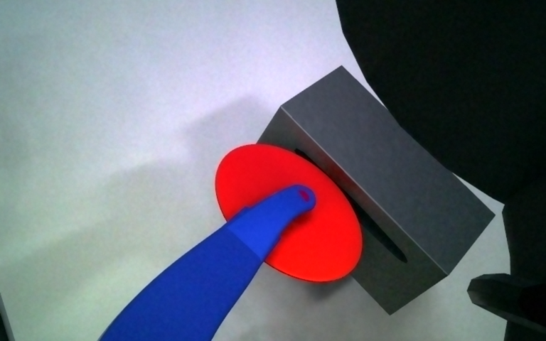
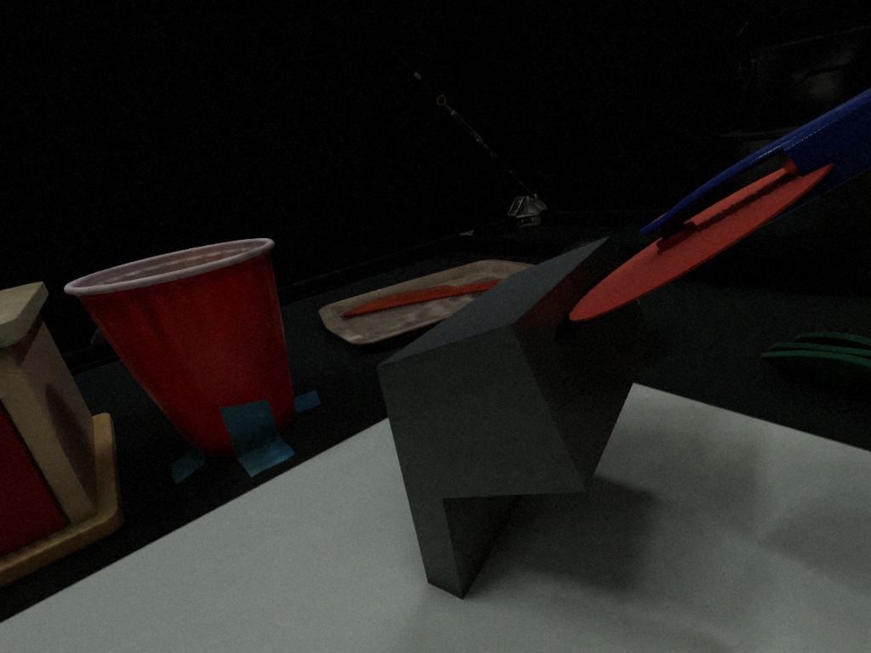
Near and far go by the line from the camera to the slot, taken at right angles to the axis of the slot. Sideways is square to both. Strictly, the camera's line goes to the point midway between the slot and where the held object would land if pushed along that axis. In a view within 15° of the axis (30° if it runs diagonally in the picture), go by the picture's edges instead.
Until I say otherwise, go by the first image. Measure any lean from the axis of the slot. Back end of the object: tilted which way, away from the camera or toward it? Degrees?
Toward the camera, 13.3°

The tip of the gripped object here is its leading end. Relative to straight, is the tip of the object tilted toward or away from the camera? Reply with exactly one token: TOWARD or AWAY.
AWAY

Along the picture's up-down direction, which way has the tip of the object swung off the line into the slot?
Upward

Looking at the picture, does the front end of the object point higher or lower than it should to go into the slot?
higher

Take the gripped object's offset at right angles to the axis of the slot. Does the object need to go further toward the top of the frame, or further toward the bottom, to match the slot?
Further toward the bottom

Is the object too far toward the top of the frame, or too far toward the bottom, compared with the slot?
Too far toward the top
